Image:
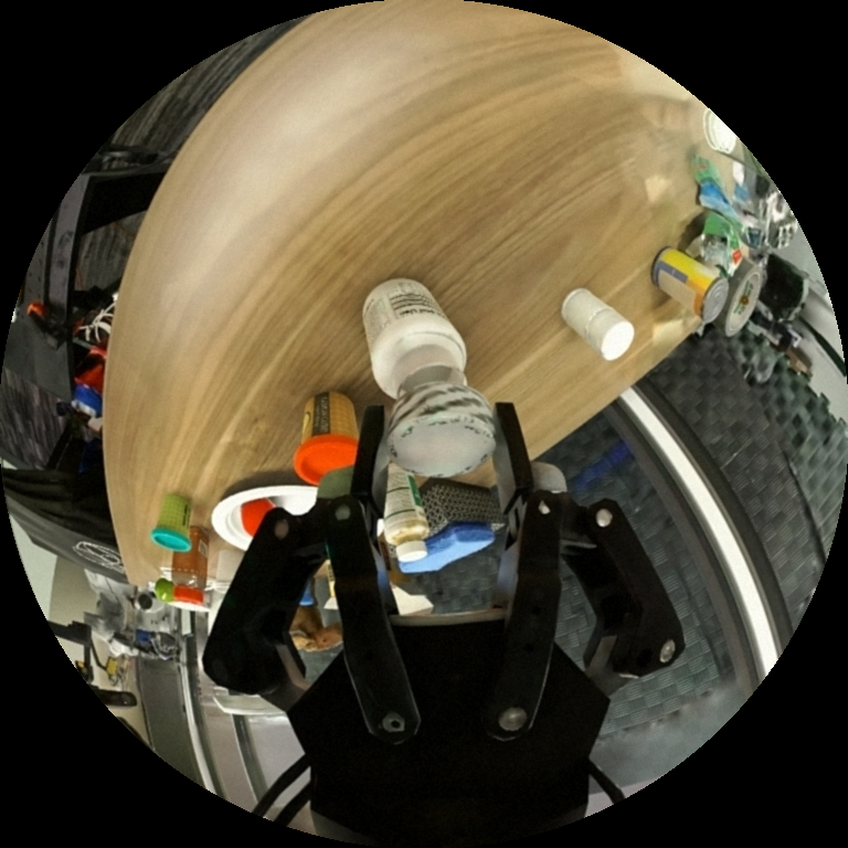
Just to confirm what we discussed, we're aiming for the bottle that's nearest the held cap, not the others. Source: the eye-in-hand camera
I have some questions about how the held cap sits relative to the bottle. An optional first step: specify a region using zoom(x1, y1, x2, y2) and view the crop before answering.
zoom(380, 320, 530, 470)
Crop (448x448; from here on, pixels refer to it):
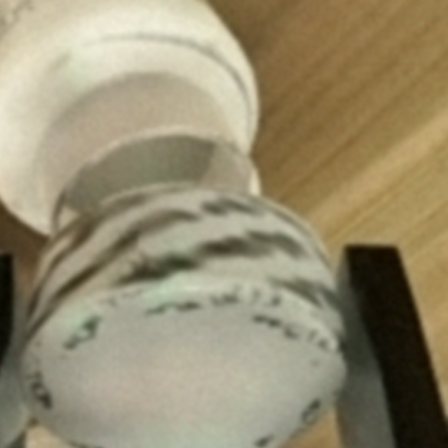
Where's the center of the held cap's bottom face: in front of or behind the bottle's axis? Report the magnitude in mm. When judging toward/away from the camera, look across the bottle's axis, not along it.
1 mm in front
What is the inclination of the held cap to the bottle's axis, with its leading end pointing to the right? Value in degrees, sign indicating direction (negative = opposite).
14
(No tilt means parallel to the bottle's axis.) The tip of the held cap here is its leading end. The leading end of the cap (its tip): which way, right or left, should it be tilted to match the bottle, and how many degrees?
Left, 14°
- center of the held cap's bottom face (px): (183, 285)
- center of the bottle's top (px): (157, 216)
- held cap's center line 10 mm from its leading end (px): (185, 345)
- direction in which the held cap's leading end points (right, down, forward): [0.01, -0.76, 0.65]
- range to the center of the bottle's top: 12.5 cm
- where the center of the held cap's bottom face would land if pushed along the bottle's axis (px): (154, 214)
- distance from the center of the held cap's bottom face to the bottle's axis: 1 mm
